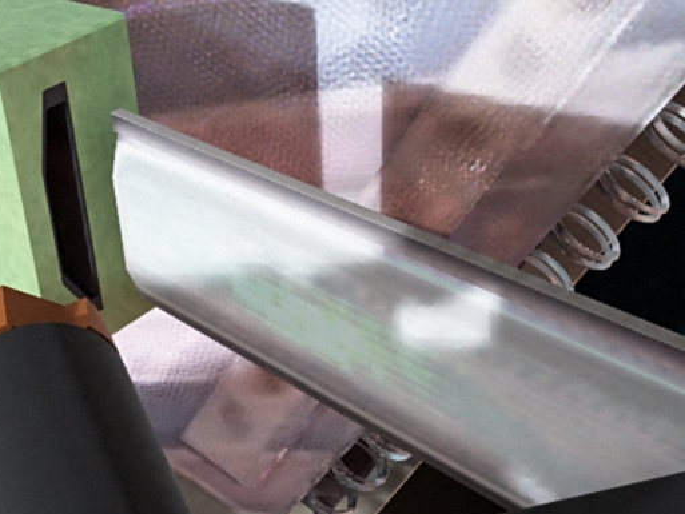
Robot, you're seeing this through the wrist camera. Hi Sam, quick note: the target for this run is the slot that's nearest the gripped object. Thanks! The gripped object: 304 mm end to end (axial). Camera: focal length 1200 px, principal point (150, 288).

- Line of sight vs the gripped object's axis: 43°
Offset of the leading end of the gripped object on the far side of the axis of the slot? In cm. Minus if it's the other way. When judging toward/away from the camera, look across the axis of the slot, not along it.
-0.25
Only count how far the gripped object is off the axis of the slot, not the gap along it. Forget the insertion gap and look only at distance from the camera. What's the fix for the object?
Move it away from the camera.
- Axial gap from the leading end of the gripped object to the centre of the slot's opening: 1.37 cm
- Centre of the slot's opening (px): (68, 210)
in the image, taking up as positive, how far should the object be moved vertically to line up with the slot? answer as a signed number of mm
-3.0 mm
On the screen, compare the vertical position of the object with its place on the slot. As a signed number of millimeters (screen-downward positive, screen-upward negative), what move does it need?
+3.0 mm
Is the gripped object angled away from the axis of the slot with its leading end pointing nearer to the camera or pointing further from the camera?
Further
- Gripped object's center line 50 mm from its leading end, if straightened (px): (421, 321)
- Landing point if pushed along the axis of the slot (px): (64, 187)
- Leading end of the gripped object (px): (126, 211)
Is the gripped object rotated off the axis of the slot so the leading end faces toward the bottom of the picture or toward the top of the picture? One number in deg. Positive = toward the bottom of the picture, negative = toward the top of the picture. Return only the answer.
-4
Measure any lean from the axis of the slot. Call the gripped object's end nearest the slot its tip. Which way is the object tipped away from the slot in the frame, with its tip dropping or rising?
rising
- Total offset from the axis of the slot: 0.39 cm
